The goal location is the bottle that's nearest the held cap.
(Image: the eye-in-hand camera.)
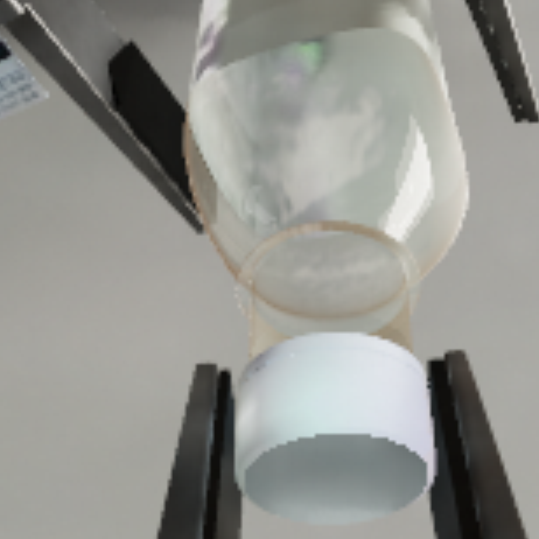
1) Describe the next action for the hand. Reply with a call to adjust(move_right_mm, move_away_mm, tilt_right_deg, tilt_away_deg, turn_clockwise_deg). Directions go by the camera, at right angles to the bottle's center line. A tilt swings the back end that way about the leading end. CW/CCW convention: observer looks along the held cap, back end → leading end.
adjust(0.0, 0.1, -1, -1, 0)

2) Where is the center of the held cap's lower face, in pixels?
x=332, y=391

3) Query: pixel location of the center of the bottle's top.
x=331, y=364

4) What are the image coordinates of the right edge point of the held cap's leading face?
x=427, y=387

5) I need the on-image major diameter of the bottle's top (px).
164 px

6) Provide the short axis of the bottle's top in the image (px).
99 px

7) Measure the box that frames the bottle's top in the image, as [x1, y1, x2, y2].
[250, 311, 413, 410]

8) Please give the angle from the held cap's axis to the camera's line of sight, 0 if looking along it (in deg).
55°

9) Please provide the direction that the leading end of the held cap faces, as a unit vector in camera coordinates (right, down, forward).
[-0.03, -0.81, 0.58]

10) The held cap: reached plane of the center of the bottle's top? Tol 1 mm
No

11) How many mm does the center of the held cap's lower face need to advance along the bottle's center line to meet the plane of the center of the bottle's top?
6.7 mm

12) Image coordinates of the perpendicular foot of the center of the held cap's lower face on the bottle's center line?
x=332, y=391

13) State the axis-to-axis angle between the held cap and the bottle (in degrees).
1°
